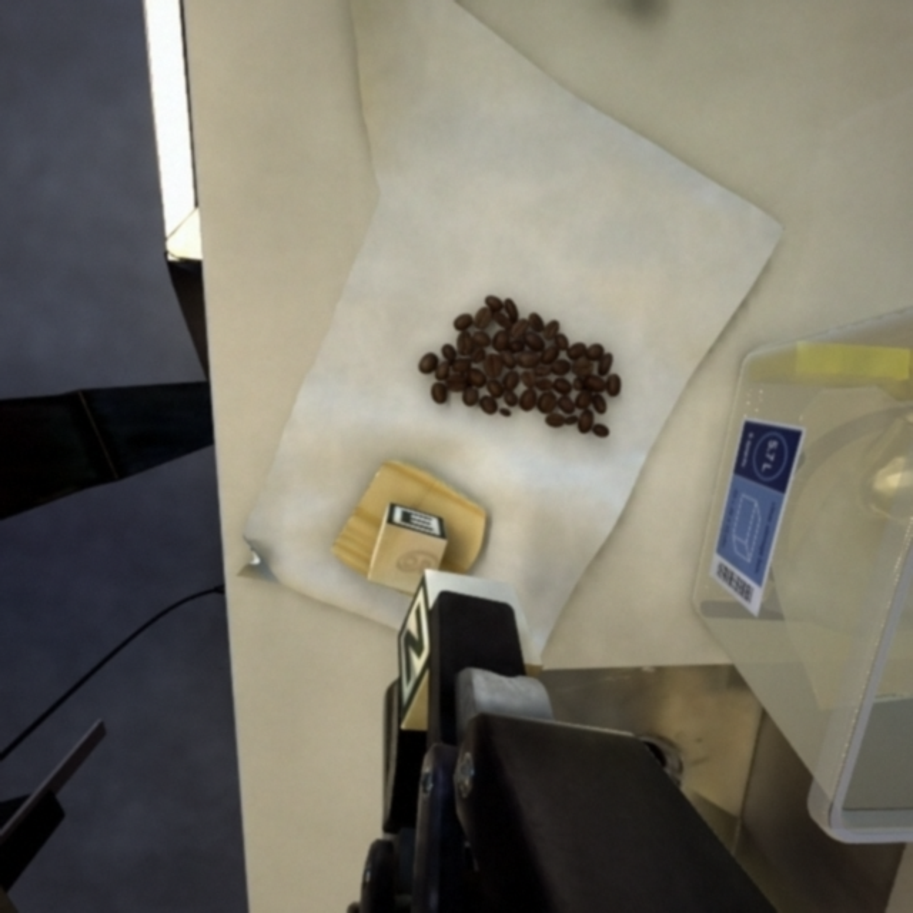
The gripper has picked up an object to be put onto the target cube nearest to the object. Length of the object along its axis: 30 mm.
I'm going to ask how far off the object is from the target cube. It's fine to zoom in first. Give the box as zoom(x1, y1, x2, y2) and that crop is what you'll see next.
zoom(300, 400, 590, 690)
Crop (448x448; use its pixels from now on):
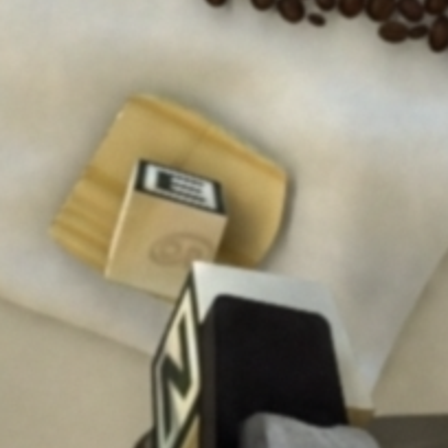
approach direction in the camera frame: [-0.09, -0.20, 0.98]
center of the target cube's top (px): (165, 249)
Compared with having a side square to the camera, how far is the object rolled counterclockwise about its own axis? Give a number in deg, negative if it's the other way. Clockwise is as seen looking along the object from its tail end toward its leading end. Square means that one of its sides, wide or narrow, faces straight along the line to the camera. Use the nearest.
-27.3
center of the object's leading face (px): (238, 324)
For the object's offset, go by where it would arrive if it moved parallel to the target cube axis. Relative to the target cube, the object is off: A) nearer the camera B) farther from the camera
A
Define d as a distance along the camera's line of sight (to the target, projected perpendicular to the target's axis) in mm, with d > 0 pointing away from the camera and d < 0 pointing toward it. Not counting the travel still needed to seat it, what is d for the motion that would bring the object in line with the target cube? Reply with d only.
7.9
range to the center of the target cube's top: 20.0 cm
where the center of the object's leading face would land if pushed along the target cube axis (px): (221, 220)
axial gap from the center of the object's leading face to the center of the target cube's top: 55.4 mm
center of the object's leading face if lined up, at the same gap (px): (161, 365)
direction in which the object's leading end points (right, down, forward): [-0.15, -0.45, 0.88]
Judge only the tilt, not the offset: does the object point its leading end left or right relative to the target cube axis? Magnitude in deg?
2.6° left
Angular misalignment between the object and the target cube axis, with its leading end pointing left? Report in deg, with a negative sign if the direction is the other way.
2.6
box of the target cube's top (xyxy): [102, 189, 229, 306]
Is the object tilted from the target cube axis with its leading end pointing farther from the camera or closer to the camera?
closer
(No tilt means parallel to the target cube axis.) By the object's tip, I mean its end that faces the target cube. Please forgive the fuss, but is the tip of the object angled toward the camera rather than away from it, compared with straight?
Yes
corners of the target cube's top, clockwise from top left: (131, 189), (229, 216), (199, 306), (102, 282)
